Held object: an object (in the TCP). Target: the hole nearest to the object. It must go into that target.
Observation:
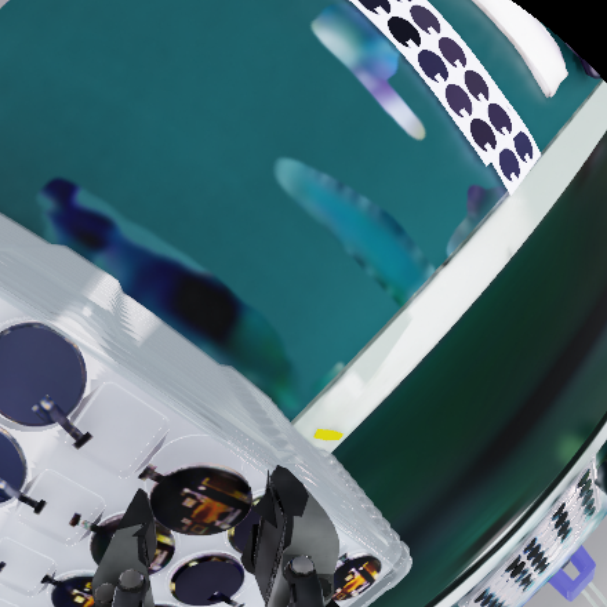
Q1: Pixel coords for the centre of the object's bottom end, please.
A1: (200, 499)

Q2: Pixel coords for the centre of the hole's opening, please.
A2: (195, 482)

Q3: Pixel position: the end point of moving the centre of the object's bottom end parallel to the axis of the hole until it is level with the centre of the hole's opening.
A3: (195, 481)

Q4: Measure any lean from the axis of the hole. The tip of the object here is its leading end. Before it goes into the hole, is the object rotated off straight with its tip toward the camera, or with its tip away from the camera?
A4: It's rotated with its tip toward the camera.

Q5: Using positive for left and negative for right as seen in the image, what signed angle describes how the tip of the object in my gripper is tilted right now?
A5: -10°

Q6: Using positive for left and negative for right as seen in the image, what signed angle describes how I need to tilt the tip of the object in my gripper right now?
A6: 10°
